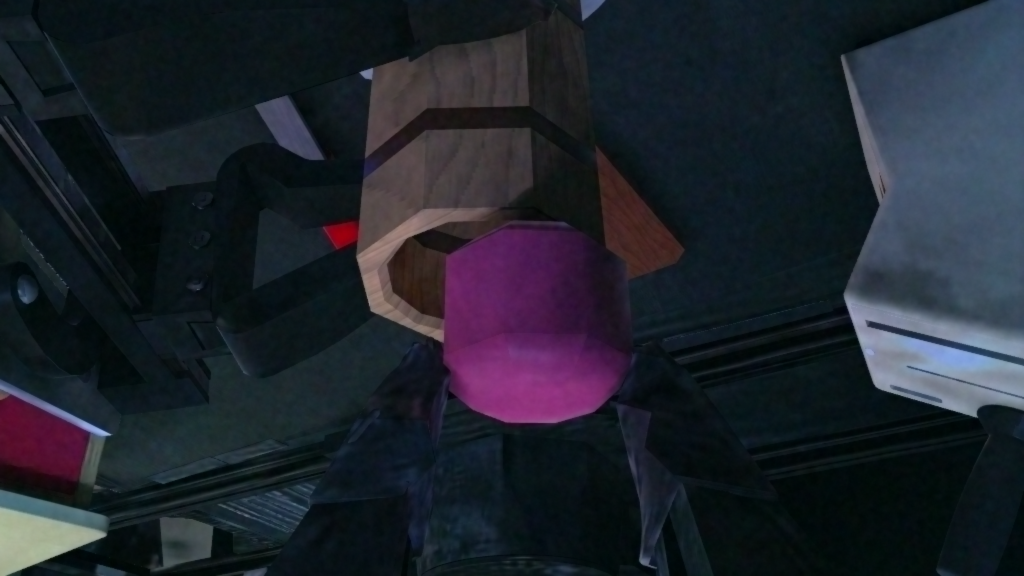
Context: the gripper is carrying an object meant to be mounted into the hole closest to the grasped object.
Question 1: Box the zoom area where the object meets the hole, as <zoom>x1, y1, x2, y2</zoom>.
<zoom>310, 0, 860, 550</zoom>
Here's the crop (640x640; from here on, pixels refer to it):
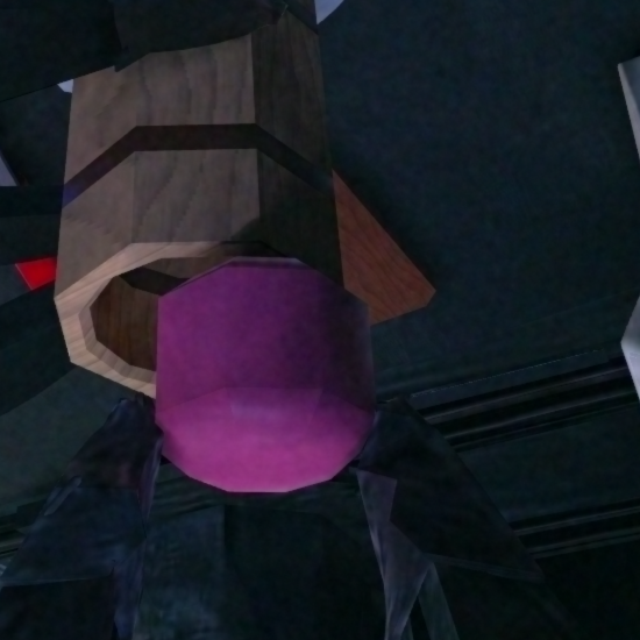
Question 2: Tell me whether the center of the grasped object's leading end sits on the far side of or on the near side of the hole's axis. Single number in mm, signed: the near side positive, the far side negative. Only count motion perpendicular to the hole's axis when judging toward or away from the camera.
16.3
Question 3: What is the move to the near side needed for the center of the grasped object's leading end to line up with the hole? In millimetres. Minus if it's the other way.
-16.3
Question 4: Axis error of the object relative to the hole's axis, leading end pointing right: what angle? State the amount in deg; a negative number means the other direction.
1
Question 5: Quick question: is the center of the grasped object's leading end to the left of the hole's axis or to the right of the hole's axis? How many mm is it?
8.2 mm right
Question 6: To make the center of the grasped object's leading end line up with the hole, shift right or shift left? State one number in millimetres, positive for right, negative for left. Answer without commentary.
-8.2
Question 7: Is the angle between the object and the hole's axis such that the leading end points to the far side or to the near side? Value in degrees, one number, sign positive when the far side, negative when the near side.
-5
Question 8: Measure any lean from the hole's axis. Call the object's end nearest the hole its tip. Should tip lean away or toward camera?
away
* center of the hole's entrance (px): (202, 328)
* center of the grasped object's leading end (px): (258, 293)
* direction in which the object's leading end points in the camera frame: [-0.01, -0.88, 0.47]
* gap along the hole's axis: 5.2 mm
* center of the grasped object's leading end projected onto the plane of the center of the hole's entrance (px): (257, 262)
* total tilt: 5 deg
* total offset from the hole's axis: 18.2 mm
